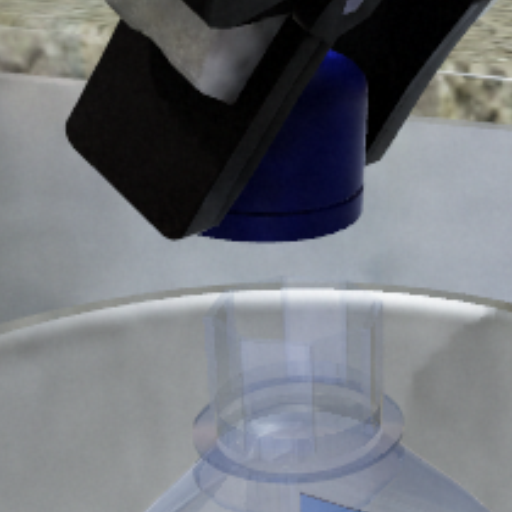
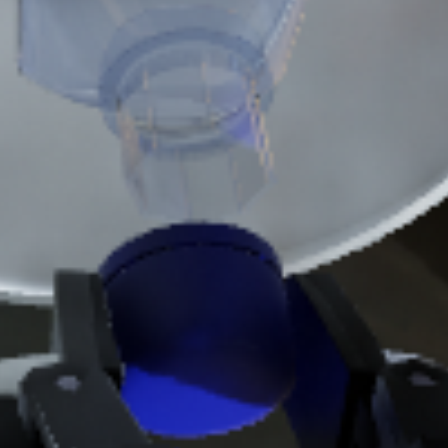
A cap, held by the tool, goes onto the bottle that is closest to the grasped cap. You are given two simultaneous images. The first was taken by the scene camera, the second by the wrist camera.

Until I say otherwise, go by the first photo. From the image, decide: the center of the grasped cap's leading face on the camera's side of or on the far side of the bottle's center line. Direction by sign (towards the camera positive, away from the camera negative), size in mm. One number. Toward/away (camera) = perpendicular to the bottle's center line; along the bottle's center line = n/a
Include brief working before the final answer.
The first photo: leading end at (254, 201), bottle at (295, 307)
The second photo: leading end at (188, 283), bottle at (201, 183)
Let g be the gap along the axis, d the offset away from the first photo's camera, and s the offset to the right in the first photo
s ≈ -5.3 mm
In the first photo it looks 16.1 mm out along the axis: 0.91 g + 0.42 d + 0.01 s = 16.1
In the second photo it looks -4.8 mm across the axis (right is positive): -0.92 d - 0.39 s = -4.8
Solving: g = 14.3 mm, d = 7.5 mm
Answer: -7.5
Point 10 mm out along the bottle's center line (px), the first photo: (293, 246)
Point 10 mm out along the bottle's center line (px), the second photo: (209, 231)
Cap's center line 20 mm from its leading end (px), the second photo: (201, 385)
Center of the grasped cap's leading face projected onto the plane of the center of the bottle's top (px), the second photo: (179, 214)
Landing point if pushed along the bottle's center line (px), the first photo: (258, 288)
